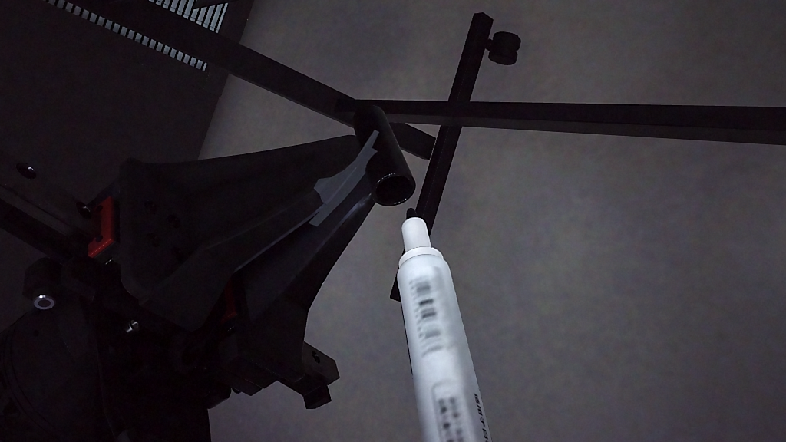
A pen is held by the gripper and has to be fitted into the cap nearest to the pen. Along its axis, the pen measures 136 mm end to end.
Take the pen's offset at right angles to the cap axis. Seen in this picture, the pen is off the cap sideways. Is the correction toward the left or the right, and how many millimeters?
Toward the left, 3 mm
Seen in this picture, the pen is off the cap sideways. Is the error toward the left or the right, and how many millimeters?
Toward the right, 3 mm
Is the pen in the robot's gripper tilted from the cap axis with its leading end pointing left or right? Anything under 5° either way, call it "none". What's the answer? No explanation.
Right
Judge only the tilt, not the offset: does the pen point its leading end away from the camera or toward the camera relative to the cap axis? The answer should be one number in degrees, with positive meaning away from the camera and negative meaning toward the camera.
+6
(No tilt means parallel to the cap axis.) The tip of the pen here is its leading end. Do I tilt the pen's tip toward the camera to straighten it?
Yes.
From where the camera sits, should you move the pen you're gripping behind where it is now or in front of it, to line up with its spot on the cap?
In front
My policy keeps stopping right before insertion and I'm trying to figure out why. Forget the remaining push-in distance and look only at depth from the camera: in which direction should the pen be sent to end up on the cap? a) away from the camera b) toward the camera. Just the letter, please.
b
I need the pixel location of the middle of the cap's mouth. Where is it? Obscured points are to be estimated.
x=394, y=190
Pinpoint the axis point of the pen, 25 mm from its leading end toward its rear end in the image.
x=422, y=268
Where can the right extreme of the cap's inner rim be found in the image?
x=411, y=183
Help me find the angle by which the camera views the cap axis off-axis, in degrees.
46°
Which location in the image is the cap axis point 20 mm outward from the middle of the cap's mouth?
x=411, y=236
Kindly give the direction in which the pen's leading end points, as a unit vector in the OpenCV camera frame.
[-0.12, -0.68, 0.73]
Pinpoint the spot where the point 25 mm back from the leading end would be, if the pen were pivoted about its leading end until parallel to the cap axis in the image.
x=433, y=270
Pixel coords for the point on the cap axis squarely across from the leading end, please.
x=399, y=206
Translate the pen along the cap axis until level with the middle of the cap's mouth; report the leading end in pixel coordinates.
x=404, y=193
